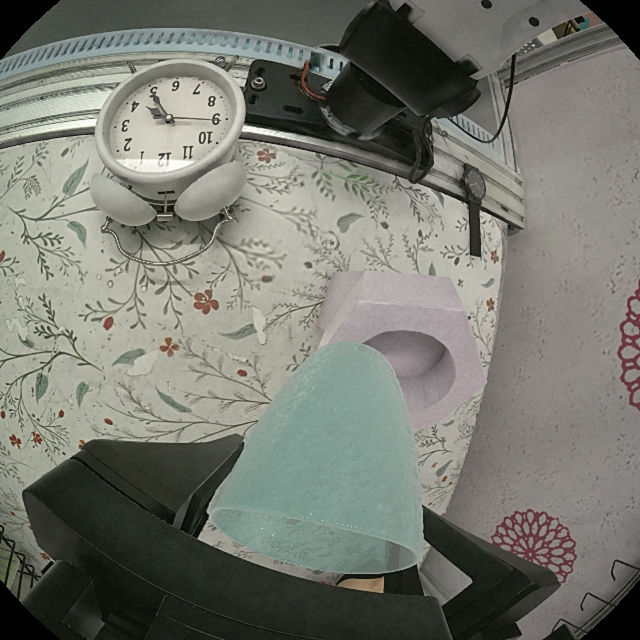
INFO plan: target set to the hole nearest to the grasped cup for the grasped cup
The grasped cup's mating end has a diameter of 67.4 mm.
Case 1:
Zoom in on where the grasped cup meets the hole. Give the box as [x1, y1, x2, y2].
[150, 240, 510, 600]
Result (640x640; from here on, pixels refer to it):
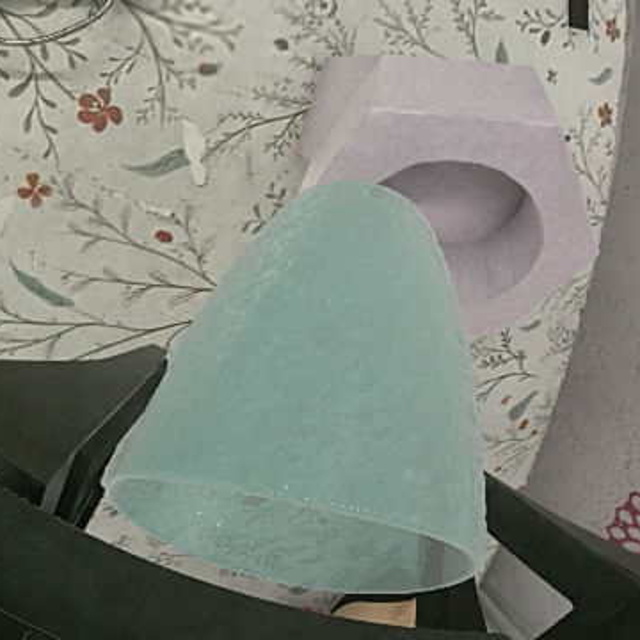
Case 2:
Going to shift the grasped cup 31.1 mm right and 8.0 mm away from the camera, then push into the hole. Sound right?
Yes. It's already straight, so go ahead.
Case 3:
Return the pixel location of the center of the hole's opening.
[446, 243]
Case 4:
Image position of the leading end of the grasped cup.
[354, 244]
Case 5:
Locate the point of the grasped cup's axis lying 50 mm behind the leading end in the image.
[327, 371]
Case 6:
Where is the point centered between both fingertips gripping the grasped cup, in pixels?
[306, 437]
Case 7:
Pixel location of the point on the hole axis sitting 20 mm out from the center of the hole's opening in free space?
[446, 285]
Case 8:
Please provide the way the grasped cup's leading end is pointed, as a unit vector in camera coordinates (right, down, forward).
[0.21, -0.49, 0.85]
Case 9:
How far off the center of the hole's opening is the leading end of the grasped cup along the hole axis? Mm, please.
13.8 mm
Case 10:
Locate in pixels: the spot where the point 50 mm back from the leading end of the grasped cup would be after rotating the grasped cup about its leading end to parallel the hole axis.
[324, 373]
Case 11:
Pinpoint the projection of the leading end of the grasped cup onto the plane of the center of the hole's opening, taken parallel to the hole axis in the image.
[360, 218]
